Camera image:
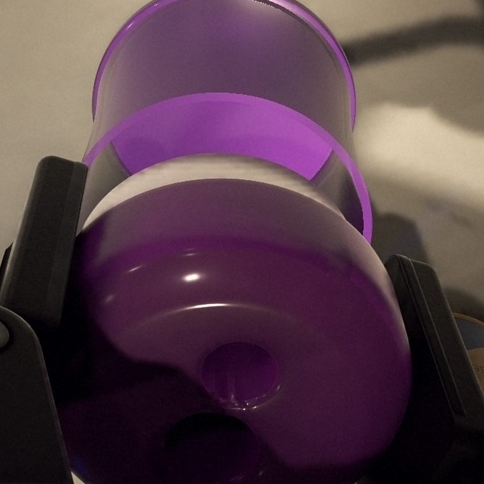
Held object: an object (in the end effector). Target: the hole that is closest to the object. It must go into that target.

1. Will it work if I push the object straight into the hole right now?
No. Swing the object's tail end 3° left, pivoting on its leading end. Move the object 0.37 cm closer to the camera. Then slide it straight in.
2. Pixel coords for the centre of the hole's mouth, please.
(217, 232)
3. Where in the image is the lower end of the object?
(214, 279)
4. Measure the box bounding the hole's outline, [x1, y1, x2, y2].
[74, 100, 363, 346]
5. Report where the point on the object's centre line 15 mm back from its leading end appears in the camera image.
(217, 347)
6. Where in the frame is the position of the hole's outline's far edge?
(211, 346)
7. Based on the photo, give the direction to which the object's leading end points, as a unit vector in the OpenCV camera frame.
[0.02, -0.52, 0.85]
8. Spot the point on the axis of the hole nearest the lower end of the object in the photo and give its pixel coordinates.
(216, 257)
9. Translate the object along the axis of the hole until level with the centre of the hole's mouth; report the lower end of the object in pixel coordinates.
(215, 254)
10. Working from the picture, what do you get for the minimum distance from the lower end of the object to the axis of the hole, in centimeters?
0.37
